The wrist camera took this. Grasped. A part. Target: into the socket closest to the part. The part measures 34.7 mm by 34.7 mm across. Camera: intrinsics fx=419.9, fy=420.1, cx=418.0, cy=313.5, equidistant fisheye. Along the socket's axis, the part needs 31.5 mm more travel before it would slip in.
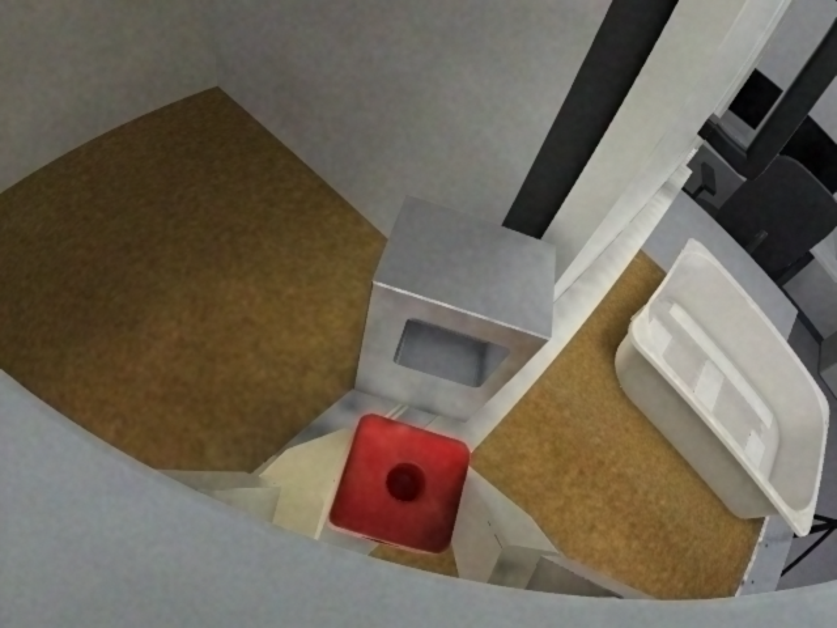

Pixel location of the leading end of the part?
[408, 439]
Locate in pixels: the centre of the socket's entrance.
[447, 356]
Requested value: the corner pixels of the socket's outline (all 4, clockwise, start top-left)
[408, 316], [513, 349], [478, 389], [391, 362]
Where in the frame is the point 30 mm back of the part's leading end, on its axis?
[383, 527]
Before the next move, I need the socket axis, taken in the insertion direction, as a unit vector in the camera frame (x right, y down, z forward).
[0.23, -0.80, 0.55]
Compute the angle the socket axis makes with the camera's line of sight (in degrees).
61.6°
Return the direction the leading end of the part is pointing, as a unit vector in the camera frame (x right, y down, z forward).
[0.24, -0.80, 0.55]
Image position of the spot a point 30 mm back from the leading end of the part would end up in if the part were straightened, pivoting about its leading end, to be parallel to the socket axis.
[384, 527]
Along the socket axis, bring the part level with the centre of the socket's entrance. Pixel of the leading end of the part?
[429, 357]
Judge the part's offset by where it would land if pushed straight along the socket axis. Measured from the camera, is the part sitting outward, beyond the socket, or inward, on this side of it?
Outward
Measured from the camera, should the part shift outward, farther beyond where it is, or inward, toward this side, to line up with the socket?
Inward
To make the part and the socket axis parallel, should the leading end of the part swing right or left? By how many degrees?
Left, 0.4°
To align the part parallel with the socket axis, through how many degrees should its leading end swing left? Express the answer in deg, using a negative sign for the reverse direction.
0.4
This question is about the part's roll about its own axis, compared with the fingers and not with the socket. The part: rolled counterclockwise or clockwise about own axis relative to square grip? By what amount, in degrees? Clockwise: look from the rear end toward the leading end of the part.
Clockwise, 2.8°
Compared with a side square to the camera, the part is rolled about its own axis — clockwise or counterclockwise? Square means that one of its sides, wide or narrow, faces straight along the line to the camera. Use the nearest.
Clockwise
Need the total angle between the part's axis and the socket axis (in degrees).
0.8°
